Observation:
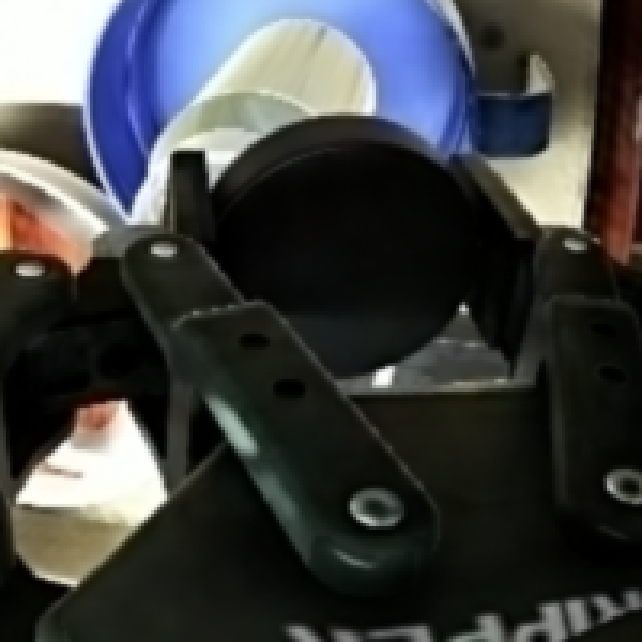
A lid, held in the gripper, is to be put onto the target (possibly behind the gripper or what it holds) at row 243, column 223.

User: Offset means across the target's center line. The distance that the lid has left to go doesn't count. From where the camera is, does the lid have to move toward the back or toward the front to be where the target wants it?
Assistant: back
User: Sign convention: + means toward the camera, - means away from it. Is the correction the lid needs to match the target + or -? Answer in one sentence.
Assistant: The correction is -.
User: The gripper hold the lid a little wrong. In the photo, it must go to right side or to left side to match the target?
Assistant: Left side
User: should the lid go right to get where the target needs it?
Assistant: no
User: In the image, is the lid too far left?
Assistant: No
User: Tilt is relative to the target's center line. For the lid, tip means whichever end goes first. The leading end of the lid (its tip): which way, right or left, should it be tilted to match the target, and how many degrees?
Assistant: Right, 17°
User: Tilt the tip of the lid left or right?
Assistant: Right
